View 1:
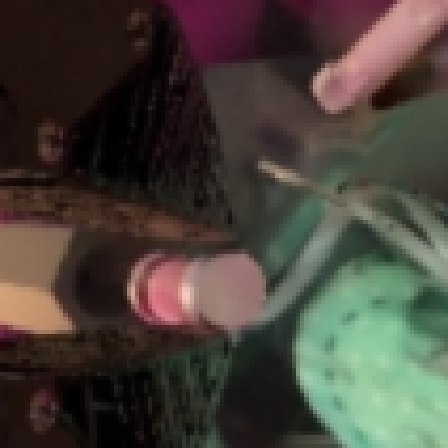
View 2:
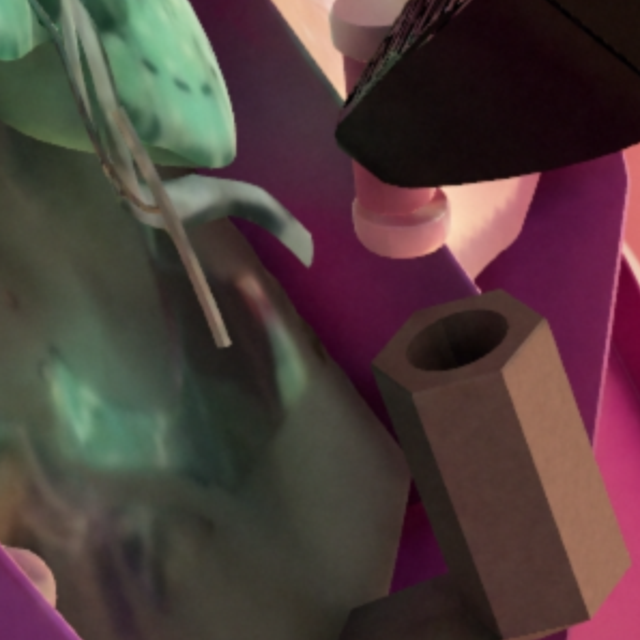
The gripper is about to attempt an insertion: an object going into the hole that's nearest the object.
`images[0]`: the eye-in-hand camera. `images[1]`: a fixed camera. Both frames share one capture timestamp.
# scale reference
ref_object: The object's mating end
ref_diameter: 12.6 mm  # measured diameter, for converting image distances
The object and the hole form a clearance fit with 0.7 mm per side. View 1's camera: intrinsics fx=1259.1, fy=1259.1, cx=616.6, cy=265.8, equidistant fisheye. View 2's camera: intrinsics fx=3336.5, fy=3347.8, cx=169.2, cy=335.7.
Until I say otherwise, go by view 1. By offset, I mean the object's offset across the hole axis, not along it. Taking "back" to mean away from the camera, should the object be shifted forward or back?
forward

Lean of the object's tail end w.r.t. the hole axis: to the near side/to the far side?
near side

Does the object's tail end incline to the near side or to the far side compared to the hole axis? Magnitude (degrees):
near side, 16°
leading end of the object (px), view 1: (161, 287)
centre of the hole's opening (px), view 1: (106, 282)
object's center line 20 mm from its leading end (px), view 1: (193, 294)
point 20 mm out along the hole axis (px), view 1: (160, 290)
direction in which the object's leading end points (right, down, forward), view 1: [-0.59, -0.04, 0.81]
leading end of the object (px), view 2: (403, 234)
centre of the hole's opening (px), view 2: (456, 340)
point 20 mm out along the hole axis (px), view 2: (410, 212)
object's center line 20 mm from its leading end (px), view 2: (397, 99)
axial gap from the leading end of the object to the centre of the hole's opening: 17.1 mm
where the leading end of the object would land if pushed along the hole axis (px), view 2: (443, 343)
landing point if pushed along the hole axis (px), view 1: (114, 281)

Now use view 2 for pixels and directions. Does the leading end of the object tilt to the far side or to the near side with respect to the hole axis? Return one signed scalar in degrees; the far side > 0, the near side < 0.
6

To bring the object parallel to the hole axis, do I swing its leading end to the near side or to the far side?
near side
